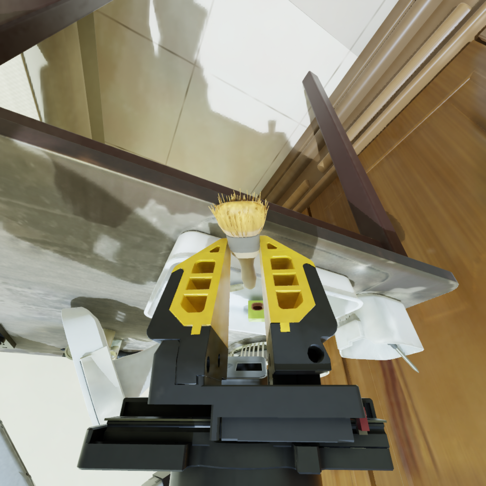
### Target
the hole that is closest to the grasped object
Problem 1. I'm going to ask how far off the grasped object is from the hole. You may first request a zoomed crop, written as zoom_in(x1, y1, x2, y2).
zoom_in(190, 260, 290, 360)
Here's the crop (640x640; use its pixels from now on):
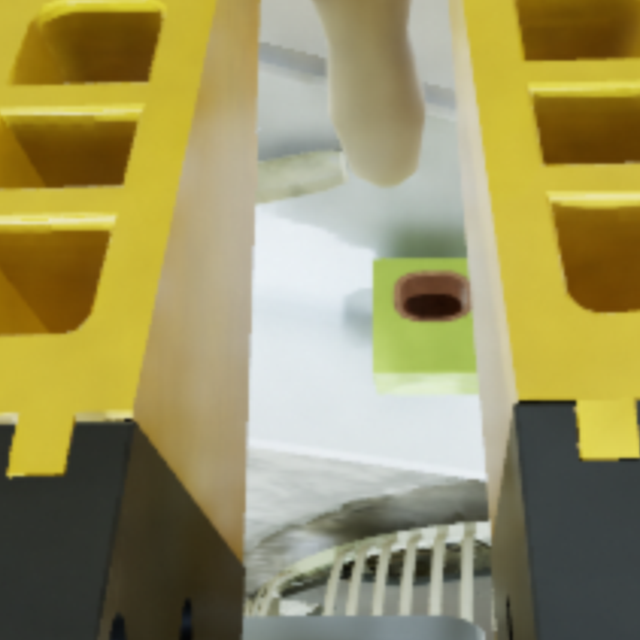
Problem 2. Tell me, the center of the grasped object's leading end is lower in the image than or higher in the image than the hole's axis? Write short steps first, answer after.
Leading end at (386, 173), hole at (432, 296)
Gap along the axis ≈ 128.1 mm
Pushed straight in, it lands at (399, 317)
Its miss has a component of 20.6 px toward the bottom of the picture
Scale that way ≈ 4.57 px/mm
Offset = 20.6 / 4.57 = 4.5 mm
Answer: Lower
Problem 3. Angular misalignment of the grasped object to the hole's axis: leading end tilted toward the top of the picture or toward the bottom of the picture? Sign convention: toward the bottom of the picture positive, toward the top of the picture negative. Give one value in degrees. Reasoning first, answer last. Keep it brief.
Leading end at (386, 173)
50 mm back along its center line: (371, 63)
If it were straight, that would be at (376, 68)
The difference has a component of 4.5 px toward the top of the picture
At about 8.09 px/mm, that's 4.5 / 8.09 = 0.6 mm
Its back end leans asin(0.6 / 50) = 1° that way, so its leading end points toward the bottom of the picture
Answer: 1
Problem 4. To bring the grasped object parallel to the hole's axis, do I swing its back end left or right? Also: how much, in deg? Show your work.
Leading end at (386, 173)
50 mm back along its center line: (371, 63)
If it were straight, that would be at (376, 68)
The difference has a component of 5.0 px left
At about 8.45 px/mm, that's 5.0 / 8.45 = 0.6 mm
Its back end leans asin(0.6 / 50) = 1° that way, so its leading end points right
Answer: Right, 1°
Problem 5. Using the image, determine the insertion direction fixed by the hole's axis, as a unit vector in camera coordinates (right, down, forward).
[0.05, 0.42, 0.91]
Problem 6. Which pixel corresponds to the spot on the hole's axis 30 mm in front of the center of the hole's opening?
(433, 270)
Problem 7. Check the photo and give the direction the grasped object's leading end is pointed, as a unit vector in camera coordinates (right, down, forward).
[0.06, 0.43, 0.90]
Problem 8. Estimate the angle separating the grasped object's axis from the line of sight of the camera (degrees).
15°
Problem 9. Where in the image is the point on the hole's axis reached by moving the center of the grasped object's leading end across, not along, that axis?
(436, 143)
